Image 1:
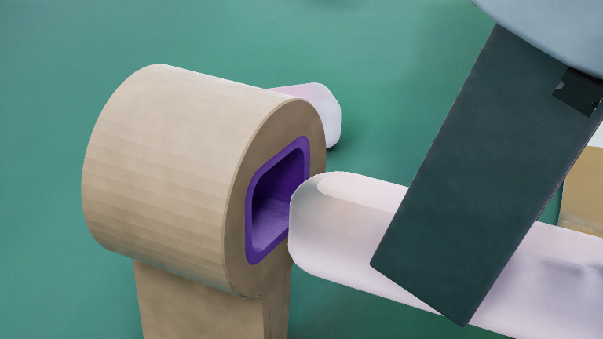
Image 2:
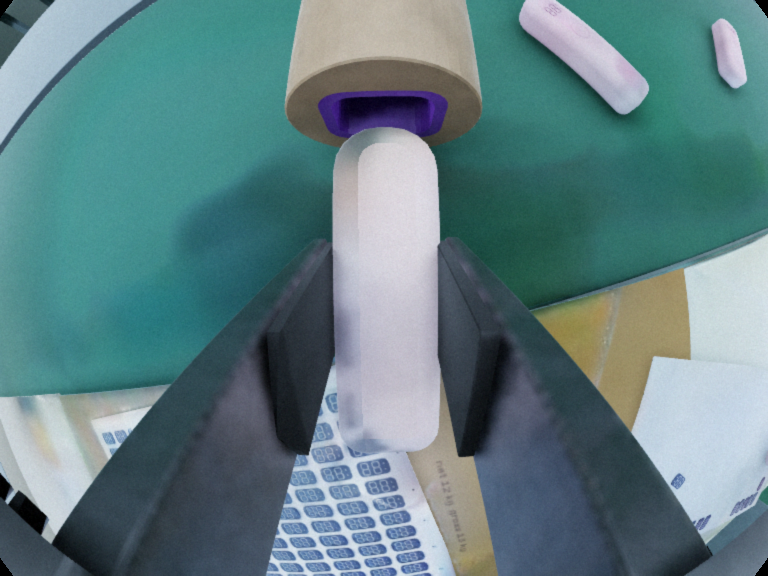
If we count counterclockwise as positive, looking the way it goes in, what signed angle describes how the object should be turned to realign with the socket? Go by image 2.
4.1°
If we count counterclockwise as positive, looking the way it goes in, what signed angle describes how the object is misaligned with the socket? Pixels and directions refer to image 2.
-4.1°
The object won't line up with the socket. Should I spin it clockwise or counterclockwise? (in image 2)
Spin it 4.1° counterclockwise.
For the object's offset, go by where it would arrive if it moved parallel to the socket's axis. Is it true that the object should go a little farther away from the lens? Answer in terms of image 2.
No
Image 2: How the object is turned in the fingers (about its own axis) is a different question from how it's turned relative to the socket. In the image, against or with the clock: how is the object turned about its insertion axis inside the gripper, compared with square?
with the clock
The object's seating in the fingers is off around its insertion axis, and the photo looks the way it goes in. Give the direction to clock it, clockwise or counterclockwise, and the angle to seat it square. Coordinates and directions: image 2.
counterclockwise, 3.6°
